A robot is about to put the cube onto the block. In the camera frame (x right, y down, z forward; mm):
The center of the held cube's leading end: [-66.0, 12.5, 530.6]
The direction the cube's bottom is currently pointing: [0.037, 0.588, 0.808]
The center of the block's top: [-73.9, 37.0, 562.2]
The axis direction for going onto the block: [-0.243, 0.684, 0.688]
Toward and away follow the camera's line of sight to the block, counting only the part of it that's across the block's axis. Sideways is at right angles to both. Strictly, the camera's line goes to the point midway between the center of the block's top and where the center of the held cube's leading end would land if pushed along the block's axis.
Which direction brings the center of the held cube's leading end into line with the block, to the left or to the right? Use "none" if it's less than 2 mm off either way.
none
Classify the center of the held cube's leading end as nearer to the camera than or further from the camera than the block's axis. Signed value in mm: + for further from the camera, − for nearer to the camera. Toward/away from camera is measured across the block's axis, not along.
-5
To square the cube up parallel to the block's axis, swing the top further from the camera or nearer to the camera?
Further
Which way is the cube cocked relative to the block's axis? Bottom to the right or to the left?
Right
